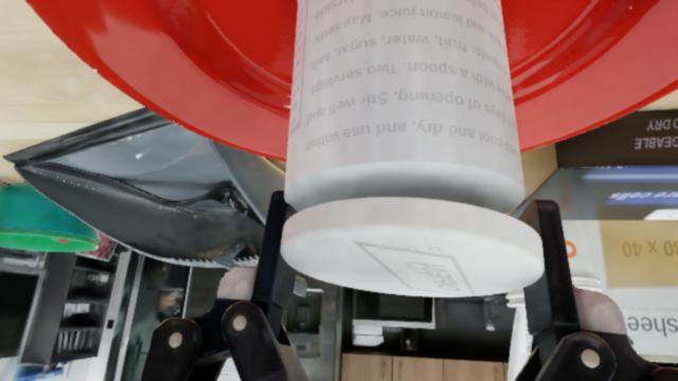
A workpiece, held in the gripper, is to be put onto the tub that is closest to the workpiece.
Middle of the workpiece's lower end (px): [404, 245]
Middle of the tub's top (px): [399, 205]
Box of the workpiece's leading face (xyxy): [283, 195, 541, 274]
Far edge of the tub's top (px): [400, 230]
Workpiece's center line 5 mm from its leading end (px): [404, 260]
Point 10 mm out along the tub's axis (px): [399, 236]
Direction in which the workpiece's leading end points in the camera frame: [0.11, -0.90, 0.41]
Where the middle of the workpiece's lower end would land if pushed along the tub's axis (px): [404, 210]
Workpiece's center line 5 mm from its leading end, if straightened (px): [405, 261]

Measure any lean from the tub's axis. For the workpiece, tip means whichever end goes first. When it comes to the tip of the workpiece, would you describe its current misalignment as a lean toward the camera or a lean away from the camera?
Away

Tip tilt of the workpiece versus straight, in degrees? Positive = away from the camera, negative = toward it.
+7.2°

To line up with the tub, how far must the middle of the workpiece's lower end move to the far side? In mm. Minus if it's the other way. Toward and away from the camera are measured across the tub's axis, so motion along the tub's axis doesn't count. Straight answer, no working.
-6

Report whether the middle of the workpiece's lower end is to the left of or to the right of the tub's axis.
Right

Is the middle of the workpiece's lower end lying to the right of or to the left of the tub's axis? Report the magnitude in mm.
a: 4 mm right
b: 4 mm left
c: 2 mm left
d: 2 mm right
d

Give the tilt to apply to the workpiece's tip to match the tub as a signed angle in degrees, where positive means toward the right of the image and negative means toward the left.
-3.3°
